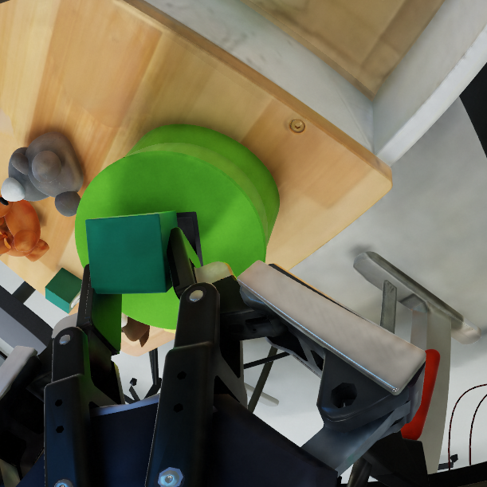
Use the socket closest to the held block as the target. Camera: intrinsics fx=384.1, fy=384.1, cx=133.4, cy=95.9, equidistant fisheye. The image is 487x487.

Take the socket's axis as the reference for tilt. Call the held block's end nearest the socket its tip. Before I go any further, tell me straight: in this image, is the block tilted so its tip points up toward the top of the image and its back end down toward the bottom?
No

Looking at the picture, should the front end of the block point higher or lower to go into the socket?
higher

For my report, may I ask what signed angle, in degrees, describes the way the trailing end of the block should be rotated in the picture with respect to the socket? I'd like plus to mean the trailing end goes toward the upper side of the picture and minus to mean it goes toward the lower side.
-17°

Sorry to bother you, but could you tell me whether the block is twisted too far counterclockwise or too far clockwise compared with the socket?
Counterclockwise

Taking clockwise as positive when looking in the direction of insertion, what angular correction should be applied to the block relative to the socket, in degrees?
2°

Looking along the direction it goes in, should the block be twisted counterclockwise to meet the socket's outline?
No.

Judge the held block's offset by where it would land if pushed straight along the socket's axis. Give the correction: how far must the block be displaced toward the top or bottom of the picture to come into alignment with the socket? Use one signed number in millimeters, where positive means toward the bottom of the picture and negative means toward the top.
+4 mm

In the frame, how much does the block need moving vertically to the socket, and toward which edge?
4 mm, toward the bottom edge

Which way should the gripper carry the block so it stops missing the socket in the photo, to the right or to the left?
It should carry it to the right.

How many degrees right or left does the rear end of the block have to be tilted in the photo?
2° left.

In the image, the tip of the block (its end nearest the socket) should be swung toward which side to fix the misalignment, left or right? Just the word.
right
